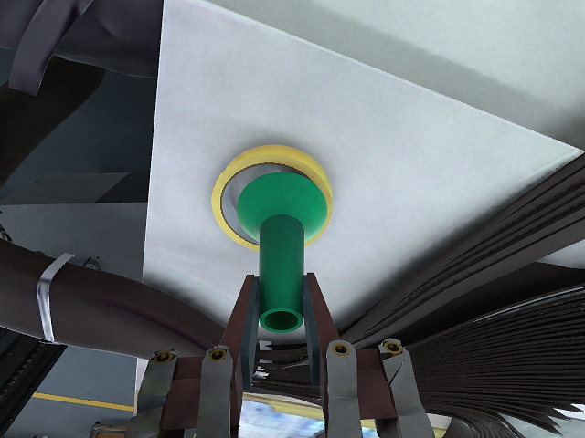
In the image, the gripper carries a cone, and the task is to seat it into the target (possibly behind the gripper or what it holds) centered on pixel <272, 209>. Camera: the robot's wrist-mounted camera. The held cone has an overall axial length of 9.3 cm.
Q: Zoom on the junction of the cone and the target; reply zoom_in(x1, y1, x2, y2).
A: zoom_in(150, 110, 410, 370)
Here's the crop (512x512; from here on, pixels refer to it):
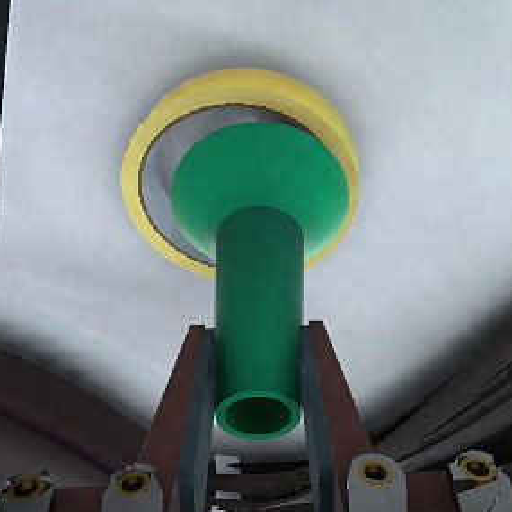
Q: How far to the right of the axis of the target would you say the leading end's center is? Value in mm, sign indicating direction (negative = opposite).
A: 8.1
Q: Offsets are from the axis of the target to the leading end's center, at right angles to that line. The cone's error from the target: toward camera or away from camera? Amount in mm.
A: Toward camera, 3.9 mm.
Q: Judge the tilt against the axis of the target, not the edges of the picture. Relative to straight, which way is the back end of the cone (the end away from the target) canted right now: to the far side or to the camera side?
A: Far side
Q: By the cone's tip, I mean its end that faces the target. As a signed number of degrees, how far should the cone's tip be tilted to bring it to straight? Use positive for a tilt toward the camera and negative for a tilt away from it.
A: -4°
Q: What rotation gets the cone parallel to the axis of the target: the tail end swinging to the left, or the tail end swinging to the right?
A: left
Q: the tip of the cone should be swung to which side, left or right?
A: right
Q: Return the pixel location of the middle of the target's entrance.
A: (240, 196)
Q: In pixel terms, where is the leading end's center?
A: (259, 200)
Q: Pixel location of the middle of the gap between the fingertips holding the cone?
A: (257, 357)
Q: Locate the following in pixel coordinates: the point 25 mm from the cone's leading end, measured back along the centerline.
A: (259, 242)
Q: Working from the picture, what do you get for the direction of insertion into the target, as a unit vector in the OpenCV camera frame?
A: [0.01, -0.55, 0.84]
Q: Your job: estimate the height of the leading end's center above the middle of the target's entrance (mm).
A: 7.7
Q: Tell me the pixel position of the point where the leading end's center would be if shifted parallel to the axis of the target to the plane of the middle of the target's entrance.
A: (260, 190)
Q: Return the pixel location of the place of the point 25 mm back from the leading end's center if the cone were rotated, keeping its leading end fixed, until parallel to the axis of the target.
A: (257, 237)
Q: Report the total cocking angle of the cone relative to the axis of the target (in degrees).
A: 5
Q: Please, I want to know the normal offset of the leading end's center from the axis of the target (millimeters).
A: 9.0
